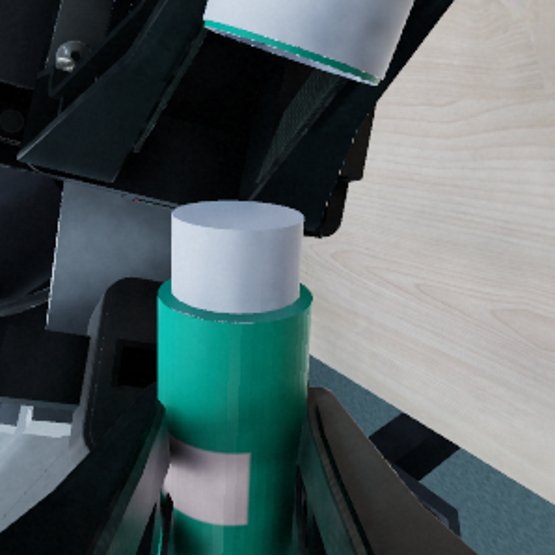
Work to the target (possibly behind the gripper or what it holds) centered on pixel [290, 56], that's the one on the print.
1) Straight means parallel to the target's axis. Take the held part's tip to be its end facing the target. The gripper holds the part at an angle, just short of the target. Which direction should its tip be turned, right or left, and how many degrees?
Right, 17 degrees
